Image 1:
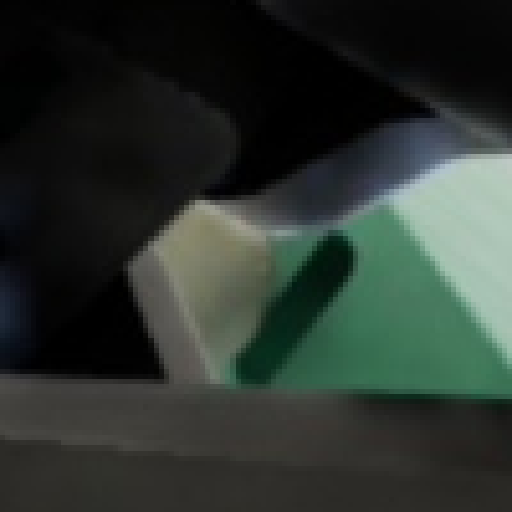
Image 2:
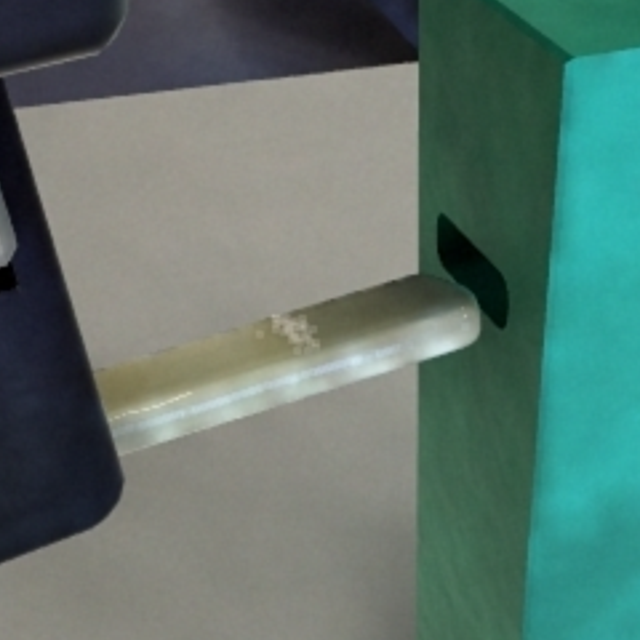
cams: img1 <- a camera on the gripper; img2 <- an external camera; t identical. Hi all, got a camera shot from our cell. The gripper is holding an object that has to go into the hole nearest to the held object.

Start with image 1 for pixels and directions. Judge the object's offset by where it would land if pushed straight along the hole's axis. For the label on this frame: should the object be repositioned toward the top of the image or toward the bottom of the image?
Top
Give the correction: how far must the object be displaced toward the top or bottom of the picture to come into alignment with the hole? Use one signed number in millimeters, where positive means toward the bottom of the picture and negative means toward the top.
-2.0 mm
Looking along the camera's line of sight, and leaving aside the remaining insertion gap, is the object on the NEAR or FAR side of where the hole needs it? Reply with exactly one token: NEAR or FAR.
FAR
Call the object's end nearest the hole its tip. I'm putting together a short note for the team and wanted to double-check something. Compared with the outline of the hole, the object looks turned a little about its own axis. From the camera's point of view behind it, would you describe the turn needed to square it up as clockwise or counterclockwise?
Clockwise
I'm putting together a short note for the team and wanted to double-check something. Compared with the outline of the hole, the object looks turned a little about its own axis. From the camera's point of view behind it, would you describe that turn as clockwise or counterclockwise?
Counterclockwise
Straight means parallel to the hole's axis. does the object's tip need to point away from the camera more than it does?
yes
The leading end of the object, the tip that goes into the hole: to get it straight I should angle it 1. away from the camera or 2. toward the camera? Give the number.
1
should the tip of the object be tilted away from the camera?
yes
